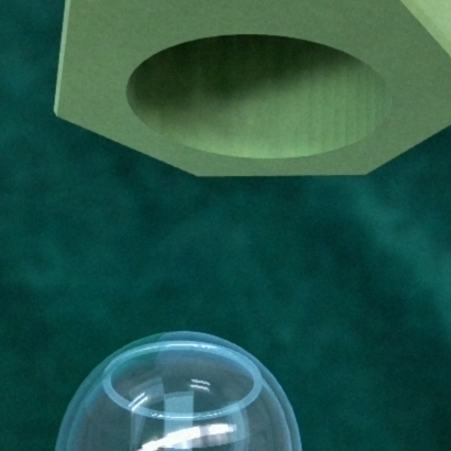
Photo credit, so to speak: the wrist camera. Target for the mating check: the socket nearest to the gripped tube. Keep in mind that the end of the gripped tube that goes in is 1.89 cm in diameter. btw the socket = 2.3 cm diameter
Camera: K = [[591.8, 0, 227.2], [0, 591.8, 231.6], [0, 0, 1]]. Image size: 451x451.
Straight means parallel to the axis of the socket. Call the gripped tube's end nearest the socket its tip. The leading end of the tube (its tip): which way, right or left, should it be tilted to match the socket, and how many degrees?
Right, 3°
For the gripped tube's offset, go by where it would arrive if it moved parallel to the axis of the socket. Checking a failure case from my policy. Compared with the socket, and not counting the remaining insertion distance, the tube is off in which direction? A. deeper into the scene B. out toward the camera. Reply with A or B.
A
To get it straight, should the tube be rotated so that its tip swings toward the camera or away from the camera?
Toward the camera
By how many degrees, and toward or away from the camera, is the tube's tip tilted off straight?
27 degrees, away from the camera.
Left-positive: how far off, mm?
5.0 mm
